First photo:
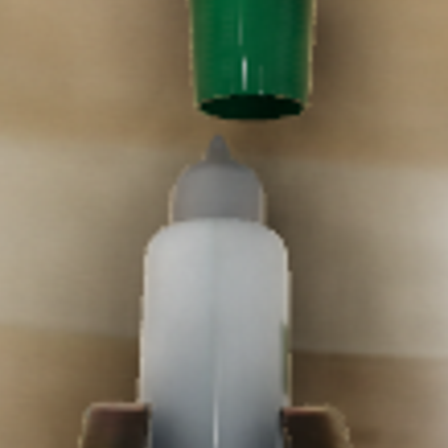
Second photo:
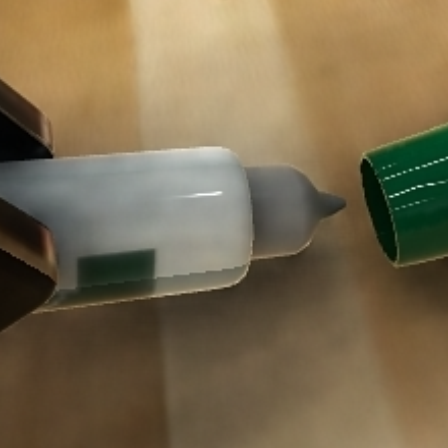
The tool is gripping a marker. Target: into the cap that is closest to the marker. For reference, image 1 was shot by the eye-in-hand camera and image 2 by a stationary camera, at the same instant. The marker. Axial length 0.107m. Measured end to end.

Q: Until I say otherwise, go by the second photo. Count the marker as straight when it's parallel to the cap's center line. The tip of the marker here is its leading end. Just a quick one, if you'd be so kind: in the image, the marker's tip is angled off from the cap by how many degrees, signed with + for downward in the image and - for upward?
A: +9°
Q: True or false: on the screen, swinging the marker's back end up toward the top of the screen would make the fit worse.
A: True
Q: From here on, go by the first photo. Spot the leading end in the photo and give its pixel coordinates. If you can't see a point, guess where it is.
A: (218, 136)
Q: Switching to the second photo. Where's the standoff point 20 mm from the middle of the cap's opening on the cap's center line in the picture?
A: (229, 252)
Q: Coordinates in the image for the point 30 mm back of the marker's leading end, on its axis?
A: (119, 225)
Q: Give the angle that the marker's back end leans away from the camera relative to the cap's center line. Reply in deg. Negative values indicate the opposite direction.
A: -12
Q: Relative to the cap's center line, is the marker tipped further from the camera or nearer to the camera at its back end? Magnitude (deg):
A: nearer, 12°
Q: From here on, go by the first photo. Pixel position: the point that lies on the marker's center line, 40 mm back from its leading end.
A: (212, 436)
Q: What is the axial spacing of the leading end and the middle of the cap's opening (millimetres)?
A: 3.3 mm
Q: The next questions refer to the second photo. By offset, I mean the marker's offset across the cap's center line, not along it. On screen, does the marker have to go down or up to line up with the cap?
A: Down
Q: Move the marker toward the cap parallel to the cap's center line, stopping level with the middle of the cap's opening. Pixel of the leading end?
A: (367, 196)
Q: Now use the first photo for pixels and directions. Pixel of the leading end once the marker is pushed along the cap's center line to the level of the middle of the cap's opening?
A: (218, 111)
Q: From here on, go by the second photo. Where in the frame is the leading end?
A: (344, 202)
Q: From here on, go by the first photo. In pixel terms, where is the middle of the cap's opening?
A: (251, 108)
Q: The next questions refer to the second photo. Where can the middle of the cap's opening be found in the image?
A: (378, 209)
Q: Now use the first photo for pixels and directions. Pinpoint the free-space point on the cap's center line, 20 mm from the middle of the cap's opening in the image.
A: (249, 260)
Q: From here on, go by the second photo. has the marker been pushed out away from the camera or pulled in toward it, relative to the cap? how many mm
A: pushed out away from the camera, 4.4 mm
